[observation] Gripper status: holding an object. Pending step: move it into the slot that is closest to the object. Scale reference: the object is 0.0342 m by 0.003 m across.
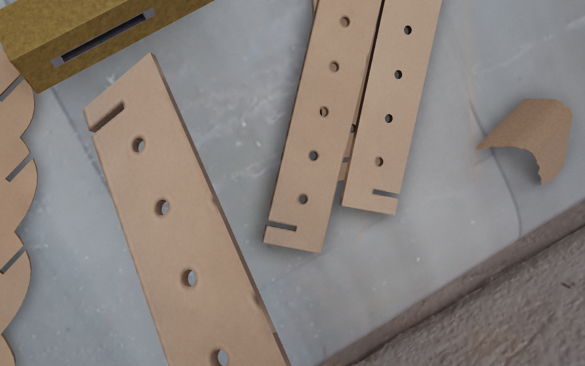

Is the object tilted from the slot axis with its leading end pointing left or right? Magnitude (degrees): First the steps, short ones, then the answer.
Leading end at (117, 83)
50 mm back along its center line: (164, 203)
If it were straight, that would be at (182, 194)
The difference has a component of 20.6 px left
At about 3.19 px/mm, that's 20.6 / 3.19 = 6.5 mm
Its rear end leans asin(6.5 / 50) = 7° that way, so its leading end points right
=> right, 7°
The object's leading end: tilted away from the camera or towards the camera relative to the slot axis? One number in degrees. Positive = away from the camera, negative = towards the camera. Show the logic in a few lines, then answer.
If it were straight, the object would be seen about 50° from end-on
It's seen about 51° from end-on
Its rear end leans 51 - 50 = 1° away from the camera, so its leading end points towards the camera
=> -1
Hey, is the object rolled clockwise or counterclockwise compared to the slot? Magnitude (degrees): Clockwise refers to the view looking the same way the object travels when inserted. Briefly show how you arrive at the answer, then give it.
Across its leading end, its midline runs from (84, 111) to (152, 53)
Matched to the slot, that would run from (72, 102) to (162, 65)
So it's rolled about 26° counterclockwise
=> counterclockwise, 26°
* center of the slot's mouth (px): (103, 37)
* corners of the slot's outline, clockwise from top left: (60, 56), (143, 12), (146, 19), (64, 62)
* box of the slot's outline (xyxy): [60, 12, 146, 62]
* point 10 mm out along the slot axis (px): (114, 55)
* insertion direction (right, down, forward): [-0.49, -0.78, 0.38]
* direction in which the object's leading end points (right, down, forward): [-0.38, -0.84, 0.38]
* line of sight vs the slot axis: 45°
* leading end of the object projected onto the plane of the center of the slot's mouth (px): (93, 41)
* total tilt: 7°
